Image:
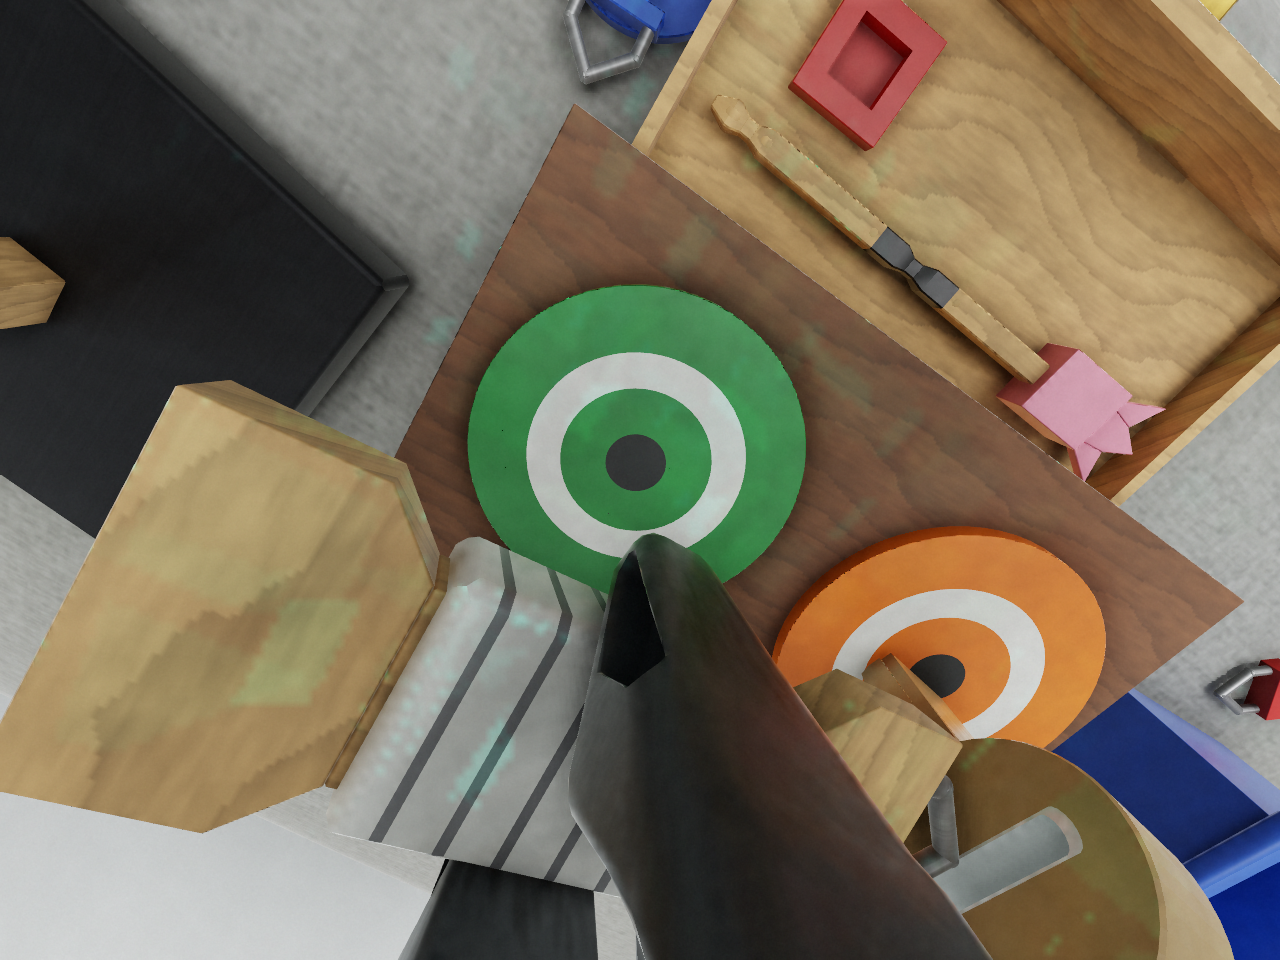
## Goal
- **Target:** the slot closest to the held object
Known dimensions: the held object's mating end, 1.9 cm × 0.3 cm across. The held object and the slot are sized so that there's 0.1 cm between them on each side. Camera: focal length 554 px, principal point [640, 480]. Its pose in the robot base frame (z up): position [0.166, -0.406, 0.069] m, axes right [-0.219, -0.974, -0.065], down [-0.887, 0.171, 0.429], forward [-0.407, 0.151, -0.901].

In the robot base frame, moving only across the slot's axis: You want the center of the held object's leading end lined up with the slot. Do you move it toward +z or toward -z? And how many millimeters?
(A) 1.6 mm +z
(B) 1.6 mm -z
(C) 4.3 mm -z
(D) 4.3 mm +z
A

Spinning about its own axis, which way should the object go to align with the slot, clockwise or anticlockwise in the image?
It should go clockwise.

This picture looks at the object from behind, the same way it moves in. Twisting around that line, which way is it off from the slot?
Counterclockwise.

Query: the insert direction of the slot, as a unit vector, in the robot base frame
[-0.83, -0.56, 0.00]

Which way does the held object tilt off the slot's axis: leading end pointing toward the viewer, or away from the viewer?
Away

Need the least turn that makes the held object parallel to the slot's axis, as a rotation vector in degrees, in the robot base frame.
[-6, 8, -9]

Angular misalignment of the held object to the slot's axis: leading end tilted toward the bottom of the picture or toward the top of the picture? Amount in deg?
Up, 13°

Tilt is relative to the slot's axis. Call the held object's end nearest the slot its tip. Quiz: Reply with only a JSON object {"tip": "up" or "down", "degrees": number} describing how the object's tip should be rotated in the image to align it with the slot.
{"tip": "down", "degrees": 13}

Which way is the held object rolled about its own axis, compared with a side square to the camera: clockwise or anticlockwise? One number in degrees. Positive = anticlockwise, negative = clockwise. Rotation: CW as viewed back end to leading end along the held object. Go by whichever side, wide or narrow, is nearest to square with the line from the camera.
-29

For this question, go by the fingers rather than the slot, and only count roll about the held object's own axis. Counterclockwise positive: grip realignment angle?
-18°

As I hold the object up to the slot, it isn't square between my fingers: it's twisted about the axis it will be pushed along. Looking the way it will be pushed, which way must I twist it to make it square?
Clockwise

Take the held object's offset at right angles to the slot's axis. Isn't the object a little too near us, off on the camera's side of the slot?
No

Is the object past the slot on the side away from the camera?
Yes

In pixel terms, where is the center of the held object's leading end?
[953, 856]

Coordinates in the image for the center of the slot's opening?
[986, 869]

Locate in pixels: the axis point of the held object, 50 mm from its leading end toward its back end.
[638, 748]

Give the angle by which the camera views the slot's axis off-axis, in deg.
33°

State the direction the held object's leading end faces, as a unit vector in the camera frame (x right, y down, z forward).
[0.82, 0.45, 0.35]

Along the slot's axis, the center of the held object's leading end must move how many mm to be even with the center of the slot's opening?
2.3 mm

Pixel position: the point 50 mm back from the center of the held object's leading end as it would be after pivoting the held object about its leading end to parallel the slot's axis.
[681, 640]

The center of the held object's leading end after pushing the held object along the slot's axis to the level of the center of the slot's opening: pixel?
[963, 864]

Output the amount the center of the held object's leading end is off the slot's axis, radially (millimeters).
3.0 mm
